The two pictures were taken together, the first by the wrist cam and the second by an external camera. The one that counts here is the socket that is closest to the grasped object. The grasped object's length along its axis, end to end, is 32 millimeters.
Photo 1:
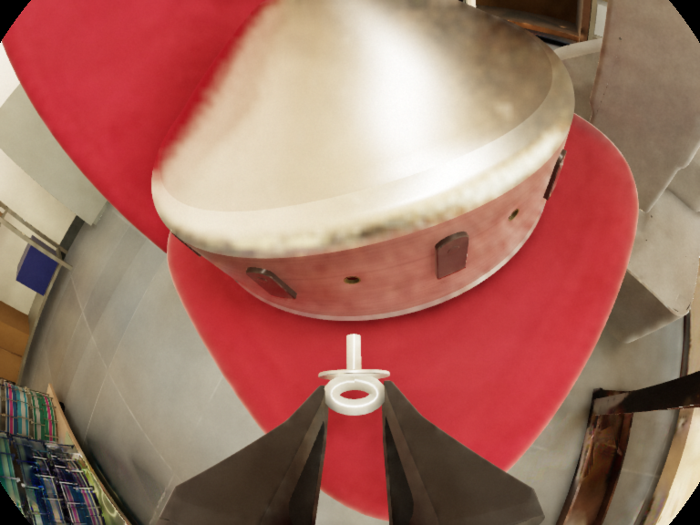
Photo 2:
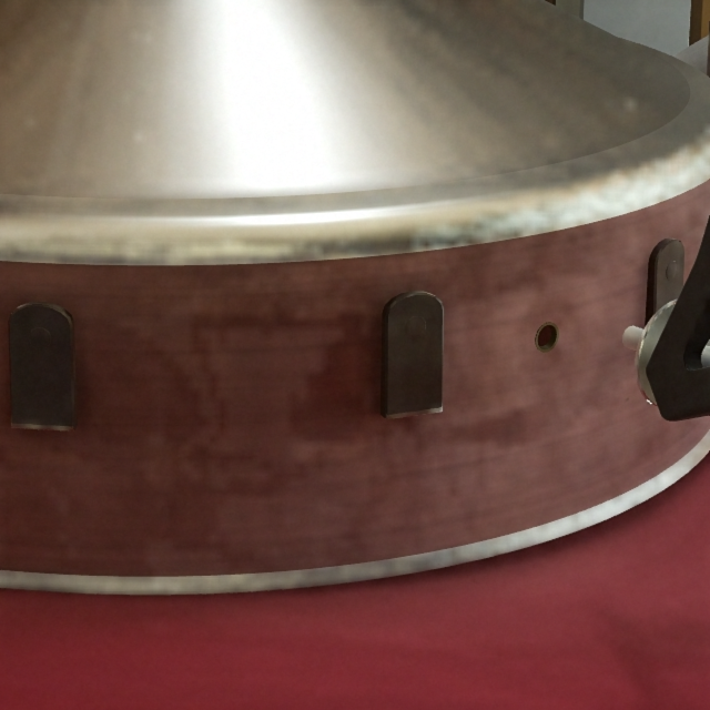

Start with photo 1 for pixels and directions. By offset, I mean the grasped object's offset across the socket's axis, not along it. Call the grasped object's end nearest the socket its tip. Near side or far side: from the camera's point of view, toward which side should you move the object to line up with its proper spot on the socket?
Far side
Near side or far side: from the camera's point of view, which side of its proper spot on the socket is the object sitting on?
Near side
